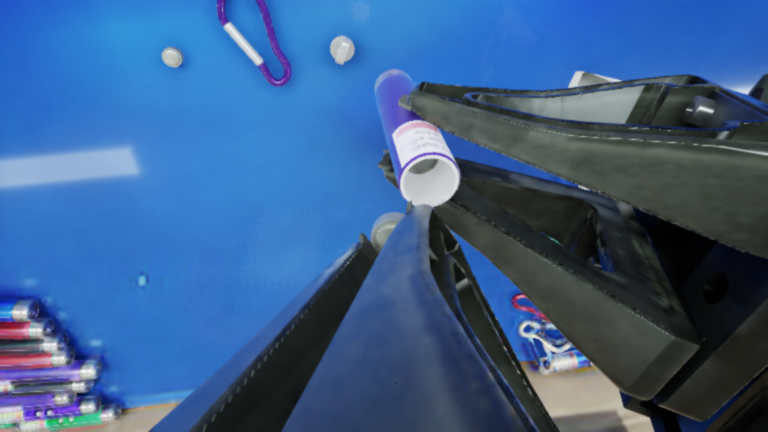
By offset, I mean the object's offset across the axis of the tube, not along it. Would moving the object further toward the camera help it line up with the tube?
Yes
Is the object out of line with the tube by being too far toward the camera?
No
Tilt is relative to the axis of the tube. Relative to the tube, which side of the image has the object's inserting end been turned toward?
Right
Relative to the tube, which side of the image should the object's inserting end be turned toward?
Left
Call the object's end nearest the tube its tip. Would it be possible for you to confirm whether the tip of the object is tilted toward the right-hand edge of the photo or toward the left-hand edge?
It is tilted toward the right-hand edge.
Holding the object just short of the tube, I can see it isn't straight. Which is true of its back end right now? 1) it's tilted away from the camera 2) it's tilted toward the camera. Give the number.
2
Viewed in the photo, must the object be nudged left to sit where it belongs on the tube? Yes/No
No
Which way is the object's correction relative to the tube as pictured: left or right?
Right
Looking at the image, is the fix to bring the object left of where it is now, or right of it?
The fix is to bring it right.
